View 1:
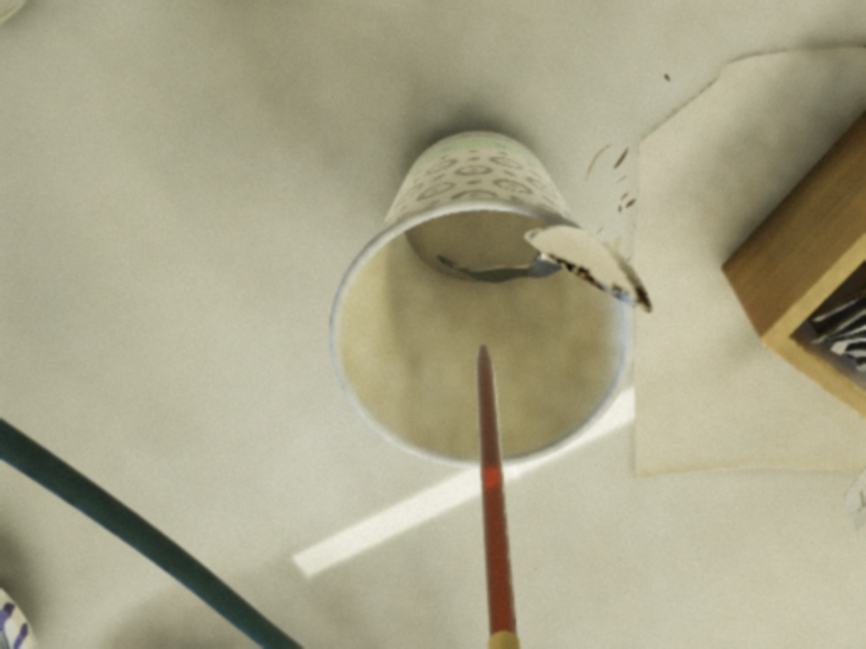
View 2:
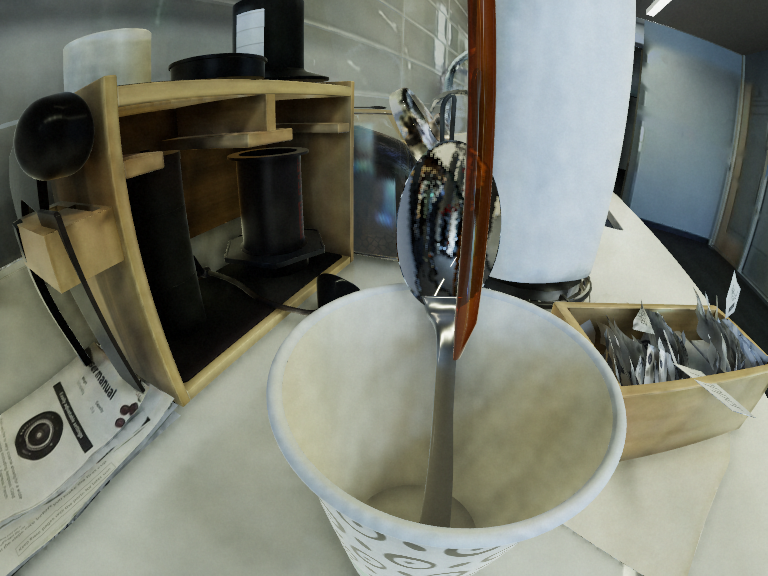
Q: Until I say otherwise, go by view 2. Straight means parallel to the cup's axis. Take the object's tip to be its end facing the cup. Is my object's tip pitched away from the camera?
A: No.
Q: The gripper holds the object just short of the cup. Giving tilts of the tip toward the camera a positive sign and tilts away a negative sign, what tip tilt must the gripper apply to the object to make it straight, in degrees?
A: -3.1°
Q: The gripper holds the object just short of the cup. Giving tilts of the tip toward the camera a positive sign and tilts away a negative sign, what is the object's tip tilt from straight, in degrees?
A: +3.1°
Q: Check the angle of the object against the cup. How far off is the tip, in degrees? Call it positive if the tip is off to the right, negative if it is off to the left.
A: +3.0°
